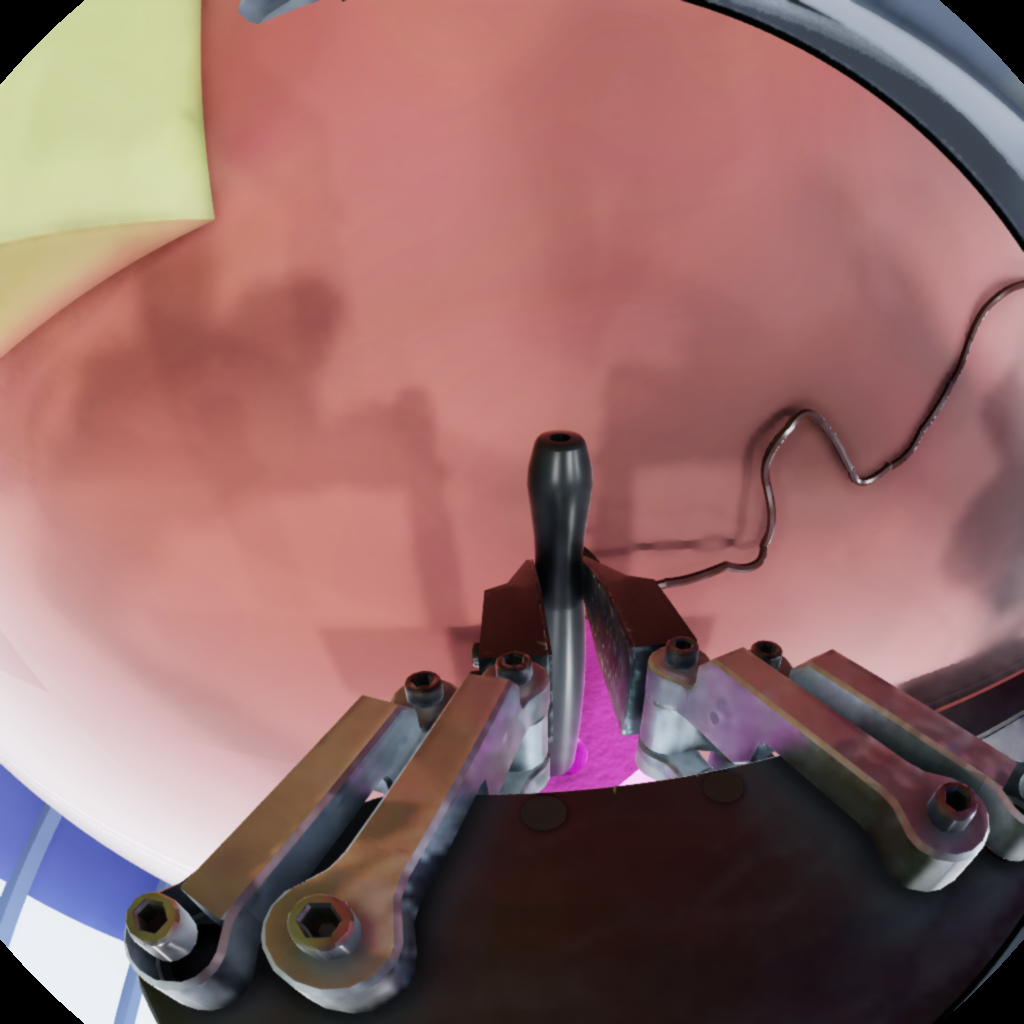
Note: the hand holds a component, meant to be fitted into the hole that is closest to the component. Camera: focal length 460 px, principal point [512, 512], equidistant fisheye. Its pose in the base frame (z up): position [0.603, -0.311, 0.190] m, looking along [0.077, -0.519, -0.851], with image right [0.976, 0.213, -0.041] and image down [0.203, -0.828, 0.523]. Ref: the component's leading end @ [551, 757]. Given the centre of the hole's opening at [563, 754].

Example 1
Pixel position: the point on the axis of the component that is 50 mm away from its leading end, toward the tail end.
[554, 692]

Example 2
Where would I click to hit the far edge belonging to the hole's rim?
[564, 733]

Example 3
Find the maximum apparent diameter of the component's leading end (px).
46 px

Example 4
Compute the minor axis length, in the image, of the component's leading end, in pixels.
38 px

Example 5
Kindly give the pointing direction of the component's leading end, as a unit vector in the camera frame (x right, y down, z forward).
[0.05, 0.85, 0.52]

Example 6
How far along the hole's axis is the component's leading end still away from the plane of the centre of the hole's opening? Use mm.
3.5 mm

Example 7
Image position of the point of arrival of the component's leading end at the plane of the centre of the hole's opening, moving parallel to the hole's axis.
[551, 761]

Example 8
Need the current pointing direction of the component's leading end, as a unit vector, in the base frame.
[0.26, -0.97, 0.00]

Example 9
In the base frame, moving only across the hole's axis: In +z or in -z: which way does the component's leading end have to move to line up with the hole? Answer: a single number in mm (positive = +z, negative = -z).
-3.6

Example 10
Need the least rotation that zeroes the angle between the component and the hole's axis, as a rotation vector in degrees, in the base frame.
[0, 0, 0]

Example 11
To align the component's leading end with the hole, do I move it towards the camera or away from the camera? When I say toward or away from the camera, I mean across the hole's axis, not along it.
Away

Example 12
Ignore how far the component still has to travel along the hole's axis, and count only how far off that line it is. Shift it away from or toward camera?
Away
